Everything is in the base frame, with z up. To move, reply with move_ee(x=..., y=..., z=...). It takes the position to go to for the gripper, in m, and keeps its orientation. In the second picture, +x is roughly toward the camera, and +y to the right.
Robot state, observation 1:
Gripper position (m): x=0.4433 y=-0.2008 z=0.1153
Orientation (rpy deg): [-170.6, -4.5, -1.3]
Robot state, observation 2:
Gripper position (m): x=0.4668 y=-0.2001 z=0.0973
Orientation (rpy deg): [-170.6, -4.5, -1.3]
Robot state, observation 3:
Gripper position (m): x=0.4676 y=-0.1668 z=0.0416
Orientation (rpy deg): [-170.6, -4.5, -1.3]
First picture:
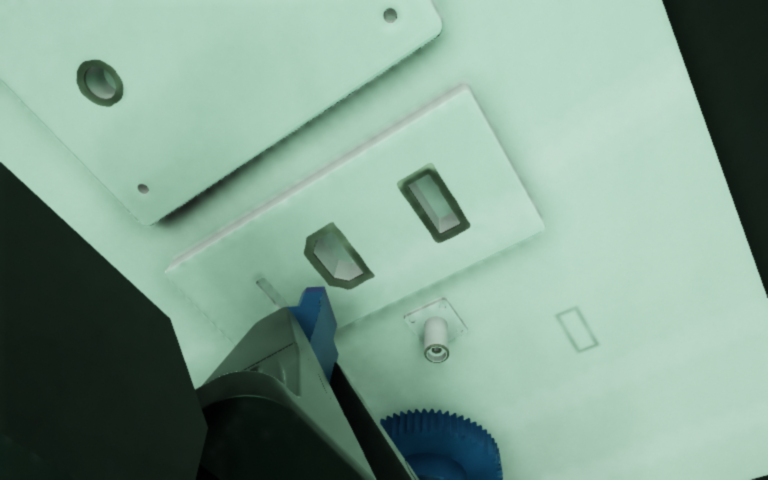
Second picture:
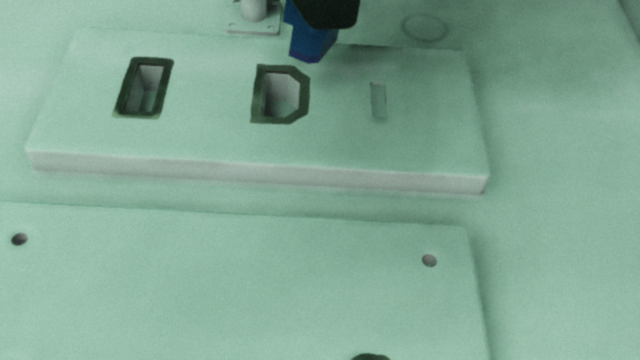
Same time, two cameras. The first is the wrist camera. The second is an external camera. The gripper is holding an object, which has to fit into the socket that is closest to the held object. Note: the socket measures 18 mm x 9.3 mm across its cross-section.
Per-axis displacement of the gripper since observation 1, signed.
x=0.0243 y=0.0340 z=-0.0737
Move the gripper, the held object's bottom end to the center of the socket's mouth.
move_ee(x=0.4741, y=-0.1749, z=0.0294)
